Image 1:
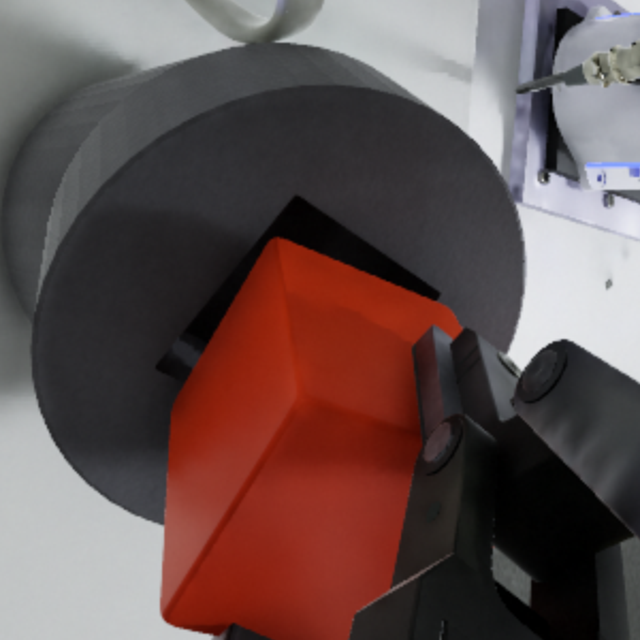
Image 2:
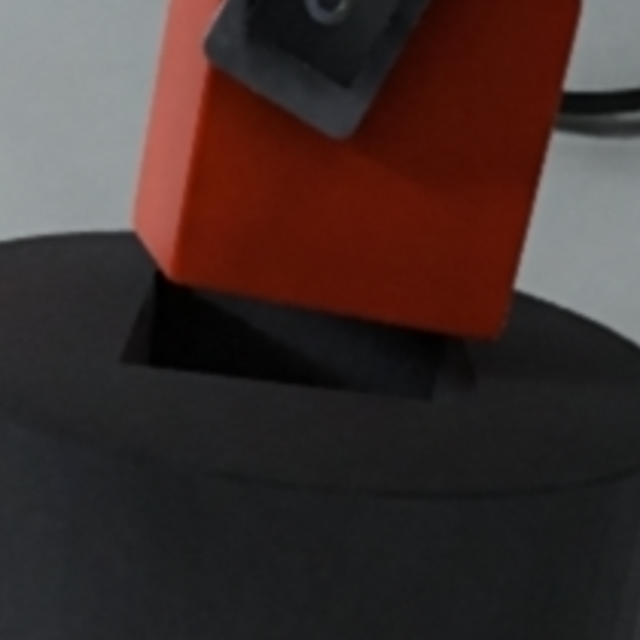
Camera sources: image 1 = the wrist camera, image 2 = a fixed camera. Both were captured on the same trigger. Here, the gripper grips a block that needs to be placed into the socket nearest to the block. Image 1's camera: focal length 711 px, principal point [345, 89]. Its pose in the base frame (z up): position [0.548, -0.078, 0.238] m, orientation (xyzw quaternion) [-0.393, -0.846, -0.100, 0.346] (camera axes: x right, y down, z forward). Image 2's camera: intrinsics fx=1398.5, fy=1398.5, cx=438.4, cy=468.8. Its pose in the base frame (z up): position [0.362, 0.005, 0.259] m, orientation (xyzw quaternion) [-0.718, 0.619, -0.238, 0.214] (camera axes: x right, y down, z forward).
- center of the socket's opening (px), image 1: [306, 328]
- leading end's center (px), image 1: [313, 355]
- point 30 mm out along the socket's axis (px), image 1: [344, 413]
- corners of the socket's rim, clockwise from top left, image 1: [295, 193], [442, 293], [315, 448], [153, 368]
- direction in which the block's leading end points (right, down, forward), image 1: [-0.18, -0.31, 0.93]
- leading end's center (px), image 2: [304, 281]
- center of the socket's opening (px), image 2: [306, 332]
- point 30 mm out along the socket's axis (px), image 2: [331, 137]
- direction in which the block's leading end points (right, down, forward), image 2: [-0.23, 0.94, 0.24]
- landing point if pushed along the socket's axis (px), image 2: [298, 327]
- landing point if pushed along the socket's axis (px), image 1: [305, 337]
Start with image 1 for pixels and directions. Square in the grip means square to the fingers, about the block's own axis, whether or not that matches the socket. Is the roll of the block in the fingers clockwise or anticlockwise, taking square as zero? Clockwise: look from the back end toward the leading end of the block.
anticlockwise
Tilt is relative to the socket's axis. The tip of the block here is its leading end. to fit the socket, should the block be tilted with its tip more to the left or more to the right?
left
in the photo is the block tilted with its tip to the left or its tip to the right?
right
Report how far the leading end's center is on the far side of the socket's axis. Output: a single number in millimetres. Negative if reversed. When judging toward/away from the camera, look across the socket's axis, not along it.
2.0
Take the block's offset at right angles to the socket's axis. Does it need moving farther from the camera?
No.
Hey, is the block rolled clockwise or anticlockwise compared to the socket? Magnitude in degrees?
12 deg anticlockwise
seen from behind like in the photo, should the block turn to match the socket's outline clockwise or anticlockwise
clockwise
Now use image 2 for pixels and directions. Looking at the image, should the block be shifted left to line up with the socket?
No
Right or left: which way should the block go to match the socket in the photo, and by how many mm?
Right, 1.3 mm
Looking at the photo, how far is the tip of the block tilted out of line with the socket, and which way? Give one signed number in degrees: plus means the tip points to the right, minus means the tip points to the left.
-5°
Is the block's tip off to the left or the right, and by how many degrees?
The left, 5°
